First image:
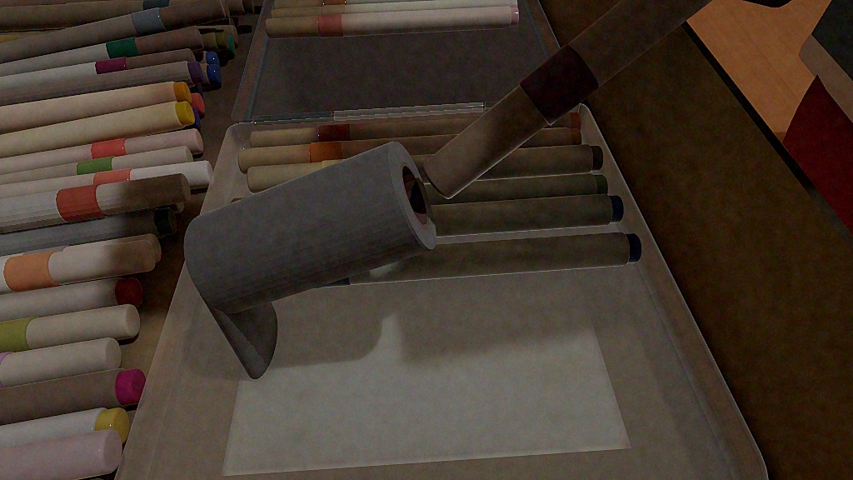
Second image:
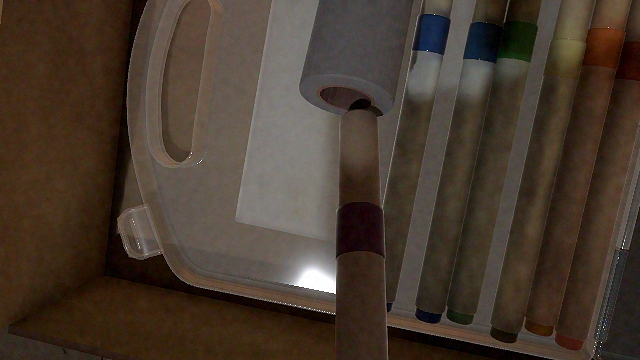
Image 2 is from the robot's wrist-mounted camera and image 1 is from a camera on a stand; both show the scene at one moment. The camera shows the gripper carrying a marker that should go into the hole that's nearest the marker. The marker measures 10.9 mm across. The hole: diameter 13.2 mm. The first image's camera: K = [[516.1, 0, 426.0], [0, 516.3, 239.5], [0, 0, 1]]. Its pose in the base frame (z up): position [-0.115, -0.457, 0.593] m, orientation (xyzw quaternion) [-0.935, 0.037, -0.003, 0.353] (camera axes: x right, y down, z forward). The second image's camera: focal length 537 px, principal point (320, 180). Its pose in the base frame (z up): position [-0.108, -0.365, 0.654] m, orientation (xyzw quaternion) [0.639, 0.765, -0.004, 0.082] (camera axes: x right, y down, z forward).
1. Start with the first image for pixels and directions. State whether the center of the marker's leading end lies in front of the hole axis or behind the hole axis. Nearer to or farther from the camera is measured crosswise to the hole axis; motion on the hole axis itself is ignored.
behind

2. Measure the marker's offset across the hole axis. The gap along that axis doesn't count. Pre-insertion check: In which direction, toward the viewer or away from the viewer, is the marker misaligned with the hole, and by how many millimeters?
Away from the viewer, 4 mm

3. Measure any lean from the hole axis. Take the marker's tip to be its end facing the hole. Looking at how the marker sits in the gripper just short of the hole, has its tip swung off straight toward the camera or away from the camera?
Its tip has swung 1.7° away from the camera.

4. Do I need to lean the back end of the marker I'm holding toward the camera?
No.

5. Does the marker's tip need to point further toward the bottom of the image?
No

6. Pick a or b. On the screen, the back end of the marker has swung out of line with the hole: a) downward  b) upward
b

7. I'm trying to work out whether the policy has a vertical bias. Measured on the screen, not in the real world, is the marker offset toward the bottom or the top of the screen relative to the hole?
Top

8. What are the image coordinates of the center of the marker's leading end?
(434, 182)

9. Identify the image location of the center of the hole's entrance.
(415, 195)

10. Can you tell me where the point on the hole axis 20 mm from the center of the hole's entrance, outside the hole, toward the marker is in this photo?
(505, 163)

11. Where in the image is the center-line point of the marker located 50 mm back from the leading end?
(636, 23)

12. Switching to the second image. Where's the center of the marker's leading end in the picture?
(358, 119)

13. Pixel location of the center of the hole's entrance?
(345, 98)

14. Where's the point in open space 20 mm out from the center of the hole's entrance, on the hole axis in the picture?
(329, 173)

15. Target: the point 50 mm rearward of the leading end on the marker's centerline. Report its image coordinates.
(360, 314)

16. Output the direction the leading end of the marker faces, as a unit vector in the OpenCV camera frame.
[0.03, -0.87, 0.50]

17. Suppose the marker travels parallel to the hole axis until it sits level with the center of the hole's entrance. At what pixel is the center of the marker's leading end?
(361, 104)

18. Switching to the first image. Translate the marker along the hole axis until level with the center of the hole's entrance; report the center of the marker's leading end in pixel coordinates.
(417, 188)

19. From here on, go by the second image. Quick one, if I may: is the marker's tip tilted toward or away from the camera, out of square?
Away
